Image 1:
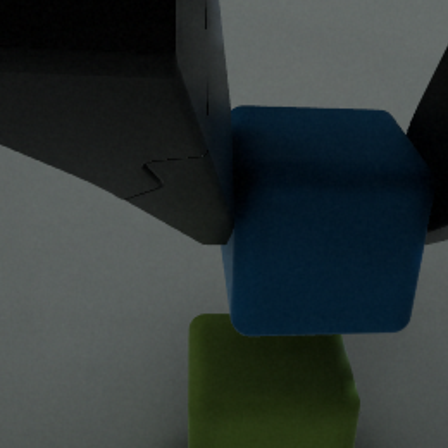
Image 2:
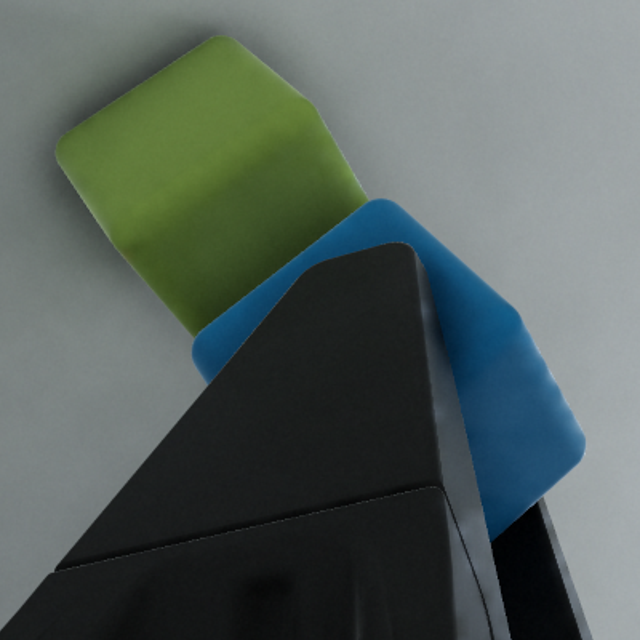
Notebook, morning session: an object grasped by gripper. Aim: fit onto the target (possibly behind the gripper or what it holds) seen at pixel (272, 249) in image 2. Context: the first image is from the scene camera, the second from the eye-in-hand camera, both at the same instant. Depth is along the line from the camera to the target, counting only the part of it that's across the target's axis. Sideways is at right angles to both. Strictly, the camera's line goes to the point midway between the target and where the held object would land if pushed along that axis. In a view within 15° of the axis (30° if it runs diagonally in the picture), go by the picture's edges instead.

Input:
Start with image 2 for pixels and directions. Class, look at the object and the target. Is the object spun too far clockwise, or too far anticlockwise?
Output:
anticlockwise

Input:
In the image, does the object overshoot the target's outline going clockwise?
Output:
No.

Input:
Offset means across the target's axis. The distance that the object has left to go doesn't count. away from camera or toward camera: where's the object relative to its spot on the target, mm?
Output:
away from camera, 5.4 mm
